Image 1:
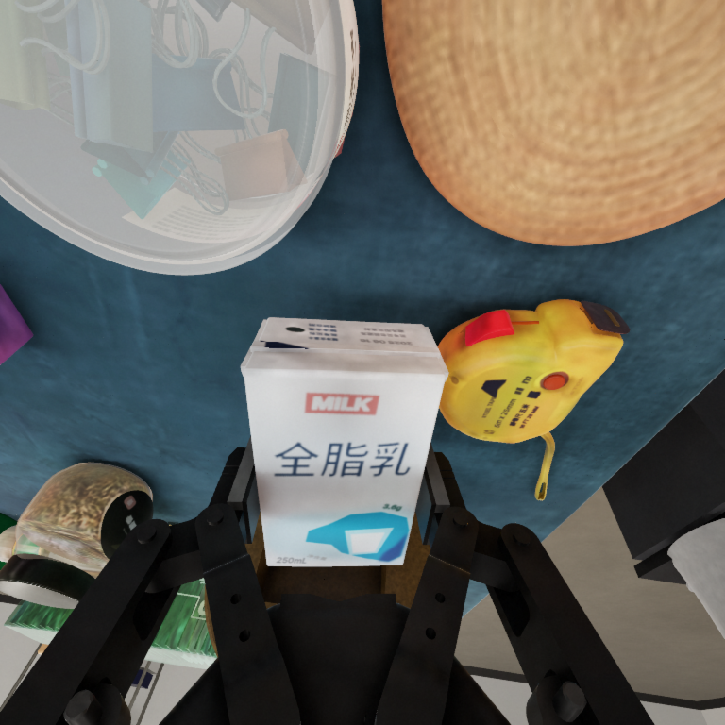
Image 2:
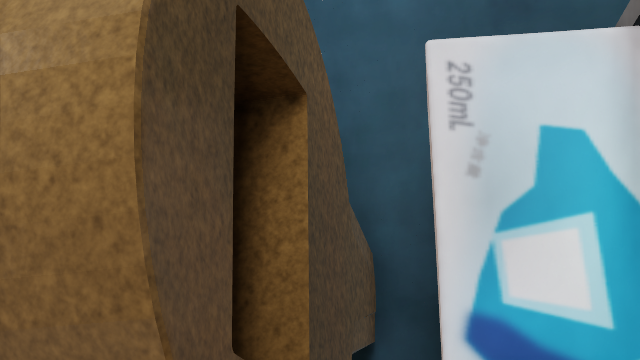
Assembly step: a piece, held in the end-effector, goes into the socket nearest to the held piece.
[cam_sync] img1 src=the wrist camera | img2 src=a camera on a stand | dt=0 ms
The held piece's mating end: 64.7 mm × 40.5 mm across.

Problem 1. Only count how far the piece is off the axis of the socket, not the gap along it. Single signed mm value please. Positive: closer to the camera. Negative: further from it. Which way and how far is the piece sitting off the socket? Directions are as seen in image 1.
-4
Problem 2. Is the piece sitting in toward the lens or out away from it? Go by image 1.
out
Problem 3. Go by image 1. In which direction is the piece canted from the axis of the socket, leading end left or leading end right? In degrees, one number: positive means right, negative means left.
-1
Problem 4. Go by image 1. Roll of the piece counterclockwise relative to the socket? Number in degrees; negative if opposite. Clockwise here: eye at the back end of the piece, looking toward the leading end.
7
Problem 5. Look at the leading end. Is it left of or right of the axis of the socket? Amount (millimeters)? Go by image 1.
right, 7 mm
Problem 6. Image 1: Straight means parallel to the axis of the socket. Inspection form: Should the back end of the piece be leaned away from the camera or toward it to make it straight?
The back end should be leaned 11° toward the camera.
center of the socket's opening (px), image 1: (323, 561)
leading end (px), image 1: (336, 527)
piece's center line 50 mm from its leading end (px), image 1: (340, 457)
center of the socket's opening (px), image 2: (274, 203)
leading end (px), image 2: (434, 224)
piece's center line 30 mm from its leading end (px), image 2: (588, 216)
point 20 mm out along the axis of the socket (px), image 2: (369, 192)
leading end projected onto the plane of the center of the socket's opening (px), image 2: (283, 239)
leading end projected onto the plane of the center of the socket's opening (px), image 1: (336, 552)
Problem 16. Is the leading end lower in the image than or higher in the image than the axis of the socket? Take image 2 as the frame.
lower
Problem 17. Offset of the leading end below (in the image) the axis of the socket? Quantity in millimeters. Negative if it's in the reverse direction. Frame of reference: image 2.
8
